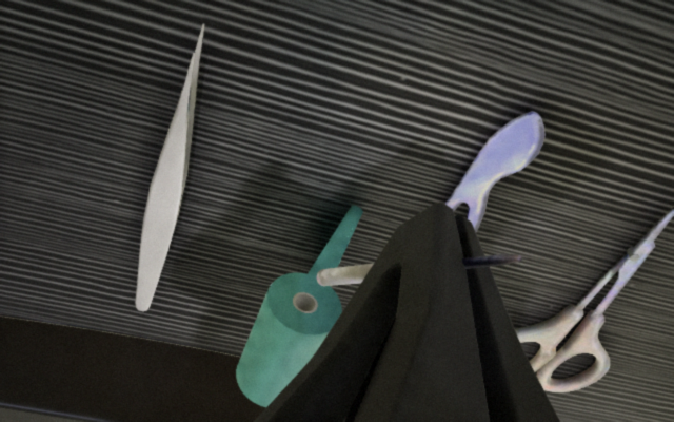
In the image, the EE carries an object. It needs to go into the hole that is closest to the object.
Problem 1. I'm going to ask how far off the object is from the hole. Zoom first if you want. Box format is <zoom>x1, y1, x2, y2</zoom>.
<zoom>260, 180, 430, 350</zoom>
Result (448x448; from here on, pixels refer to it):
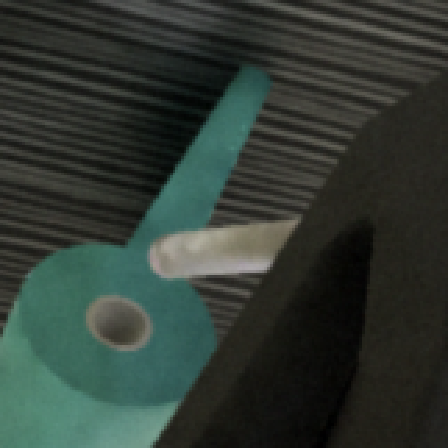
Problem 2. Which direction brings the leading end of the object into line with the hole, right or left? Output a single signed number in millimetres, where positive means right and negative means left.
-1.4
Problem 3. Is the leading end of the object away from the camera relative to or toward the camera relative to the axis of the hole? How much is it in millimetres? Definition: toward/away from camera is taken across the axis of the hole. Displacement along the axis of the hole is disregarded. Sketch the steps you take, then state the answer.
Leading end at [167, 256], hole at [119, 322]
Gap along the axis ≈ 9.4 mm
Pushed straight in, it lands at [138, 317]
Its miss has a component of 12.5 px away from the camera
Scale that way ≈ 7.69 px/mm
Offset = 12.5 / 7.69 = 1.6 mm
Answer: Away, 1.6 mm
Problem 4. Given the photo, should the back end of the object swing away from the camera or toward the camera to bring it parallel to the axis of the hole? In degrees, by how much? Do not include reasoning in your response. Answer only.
Away, 31°
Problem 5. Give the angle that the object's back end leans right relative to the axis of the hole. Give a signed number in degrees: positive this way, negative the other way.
21
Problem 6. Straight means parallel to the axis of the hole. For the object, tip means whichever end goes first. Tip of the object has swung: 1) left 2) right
1
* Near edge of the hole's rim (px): [110, 341]
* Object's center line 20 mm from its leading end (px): [267, 246]
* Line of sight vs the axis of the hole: 42°
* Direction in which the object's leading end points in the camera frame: [-0.44, 0.13, 0.89]
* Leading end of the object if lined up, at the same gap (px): [147, 261]
